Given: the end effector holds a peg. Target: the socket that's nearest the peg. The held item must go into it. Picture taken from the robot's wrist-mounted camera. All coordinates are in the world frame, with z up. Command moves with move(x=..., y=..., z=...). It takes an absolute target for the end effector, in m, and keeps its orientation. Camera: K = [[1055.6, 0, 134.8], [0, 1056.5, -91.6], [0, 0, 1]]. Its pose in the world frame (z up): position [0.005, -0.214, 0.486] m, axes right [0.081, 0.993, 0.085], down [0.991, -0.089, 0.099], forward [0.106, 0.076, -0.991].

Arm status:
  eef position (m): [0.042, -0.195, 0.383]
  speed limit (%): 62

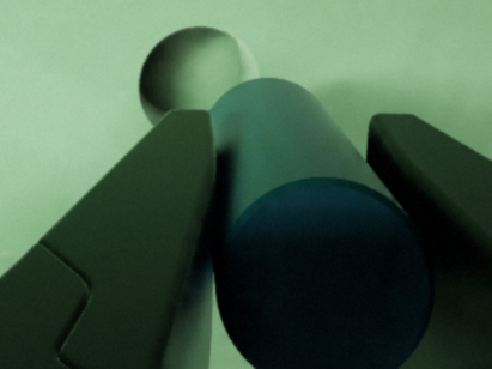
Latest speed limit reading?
62%
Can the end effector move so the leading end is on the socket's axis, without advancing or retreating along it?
move(x=0.040, y=-0.200, z=0.383)
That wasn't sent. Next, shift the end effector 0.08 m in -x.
move(x=-0.038, y=-0.195, z=0.383)
